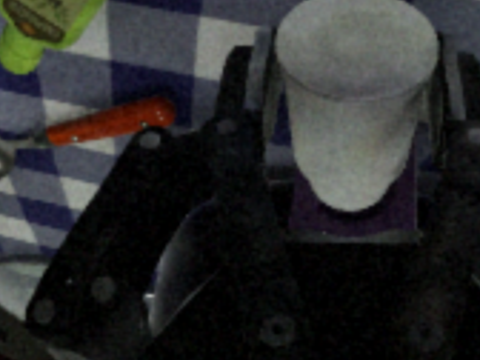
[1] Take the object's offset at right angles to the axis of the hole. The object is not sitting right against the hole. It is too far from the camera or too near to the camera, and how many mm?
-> Too near to the camera, by 22 mm.
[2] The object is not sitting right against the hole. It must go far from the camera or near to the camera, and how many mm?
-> Far from the camera, by 22 mm.
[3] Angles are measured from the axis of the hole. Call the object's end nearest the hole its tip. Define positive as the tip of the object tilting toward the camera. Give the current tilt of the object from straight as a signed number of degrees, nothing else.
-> -2
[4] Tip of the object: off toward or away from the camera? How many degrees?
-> Away, 2°
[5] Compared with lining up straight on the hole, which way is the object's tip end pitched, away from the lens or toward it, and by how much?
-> Away from the lens, 2°
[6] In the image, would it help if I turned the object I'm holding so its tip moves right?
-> Yes
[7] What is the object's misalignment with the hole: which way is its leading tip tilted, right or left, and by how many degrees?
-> Left, 9 degrees
